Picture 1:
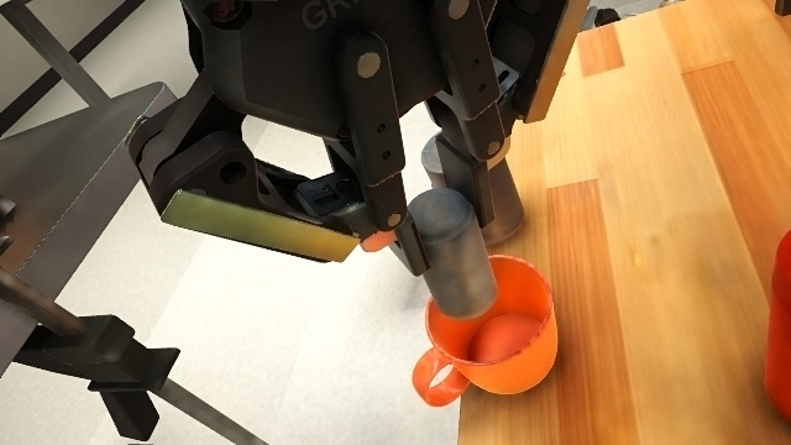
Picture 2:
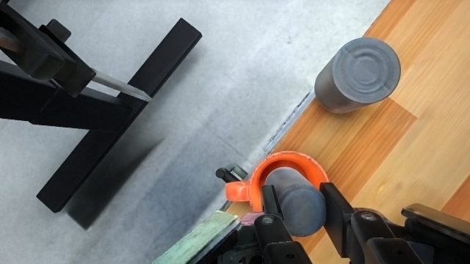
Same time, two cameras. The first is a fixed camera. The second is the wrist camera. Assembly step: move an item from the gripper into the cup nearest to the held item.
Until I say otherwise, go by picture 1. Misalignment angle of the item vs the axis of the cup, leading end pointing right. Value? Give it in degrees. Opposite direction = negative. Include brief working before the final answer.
Leading end at [465, 293]
50 mm back along its center line: [437, 218]
If it were straight, that would be at [424, 217]
The difference has a component of 11.4 px right
At about 2.66 px/mm, that's 11.4 / 2.66 = 4.3 mm
Its tail end leans asin(4.3 / 50) = 5° that way, so its leading end points left
Final answer: -5

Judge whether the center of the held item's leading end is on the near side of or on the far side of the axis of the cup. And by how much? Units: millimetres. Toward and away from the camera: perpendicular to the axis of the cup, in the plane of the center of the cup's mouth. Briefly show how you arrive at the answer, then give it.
Leading end at [465, 293], cup at [485, 305]
Gap along the axis ≈ 9.3 mm
Pushed straight in, it lands at [472, 305]
Its miss has a component of 6.4 px to the far side
Scale that way ≈ 1.78 px/mm
Offset = 6.4 / 1.78 = 3.6 mm
Final answer: far side, 3.6 mm

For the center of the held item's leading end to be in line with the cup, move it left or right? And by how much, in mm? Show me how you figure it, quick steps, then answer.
Leading end at [465, 293], cup at [485, 305]
Gap along the axis ≈ 9.3 mm
Pushed straight in, it lands at [472, 305]
Its miss has a component of 11.1 px left
Scale that way ≈ 2.24 px/mm
Offset = 11.1 / 2.24 = 5.0 mm
Final answer: right, 5.0 mm

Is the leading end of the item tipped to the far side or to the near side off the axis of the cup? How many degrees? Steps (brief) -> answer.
Leading end at [465, 293]
50 mm back along its center line: [437, 218]
If it were straight, that would be at [424, 217]
The difference has a component of 6.9 px to the near side
At about 1.73 px/mm, that's 6.9 / 1.73 = 4.0 mm
Its tail end leans asin(4.0 / 50) = 5° that way, so its leading end points to the far side
Final answer: far side, 5 degrees
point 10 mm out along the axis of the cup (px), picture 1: [478, 292]
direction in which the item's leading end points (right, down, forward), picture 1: [0.30, 0.65, 0.70]
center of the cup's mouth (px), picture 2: [289, 191]
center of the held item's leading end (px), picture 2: [284, 187]
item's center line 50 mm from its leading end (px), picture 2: [300, 209]
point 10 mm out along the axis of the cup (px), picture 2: [290, 194]
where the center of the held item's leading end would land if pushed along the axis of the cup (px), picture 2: [283, 185]
